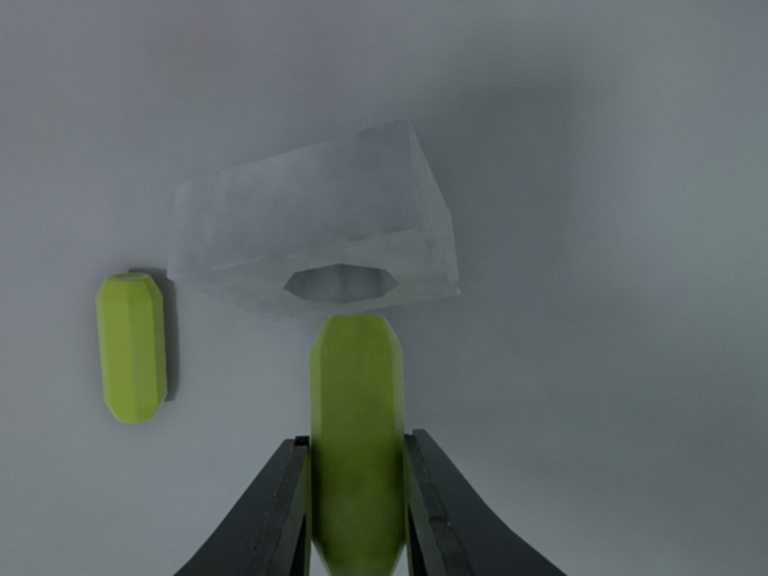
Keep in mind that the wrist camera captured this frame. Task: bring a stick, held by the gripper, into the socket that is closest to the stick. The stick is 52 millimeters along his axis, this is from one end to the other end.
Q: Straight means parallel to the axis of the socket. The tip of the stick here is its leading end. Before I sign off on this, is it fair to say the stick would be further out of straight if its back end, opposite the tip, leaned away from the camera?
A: Yes
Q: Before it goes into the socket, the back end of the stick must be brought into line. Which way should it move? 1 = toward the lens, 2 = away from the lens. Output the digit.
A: 1
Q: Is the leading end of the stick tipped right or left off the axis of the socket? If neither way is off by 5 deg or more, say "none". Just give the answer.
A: none
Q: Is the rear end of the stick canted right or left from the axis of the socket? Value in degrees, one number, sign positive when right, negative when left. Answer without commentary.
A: -1
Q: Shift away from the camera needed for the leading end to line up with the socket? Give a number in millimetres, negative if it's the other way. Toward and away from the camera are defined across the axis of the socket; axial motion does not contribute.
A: -4.5
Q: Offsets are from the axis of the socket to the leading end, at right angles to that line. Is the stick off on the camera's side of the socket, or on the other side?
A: the other side
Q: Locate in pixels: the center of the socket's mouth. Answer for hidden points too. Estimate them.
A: (341, 286)
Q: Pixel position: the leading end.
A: (355, 317)
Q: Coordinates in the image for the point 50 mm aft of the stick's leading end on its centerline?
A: (361, 562)
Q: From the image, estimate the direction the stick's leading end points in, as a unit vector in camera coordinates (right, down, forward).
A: [-0.03, -0.99, 0.14]
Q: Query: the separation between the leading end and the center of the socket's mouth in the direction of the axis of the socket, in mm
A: 5.7 mm
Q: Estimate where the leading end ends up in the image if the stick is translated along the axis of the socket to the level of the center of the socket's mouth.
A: (354, 292)
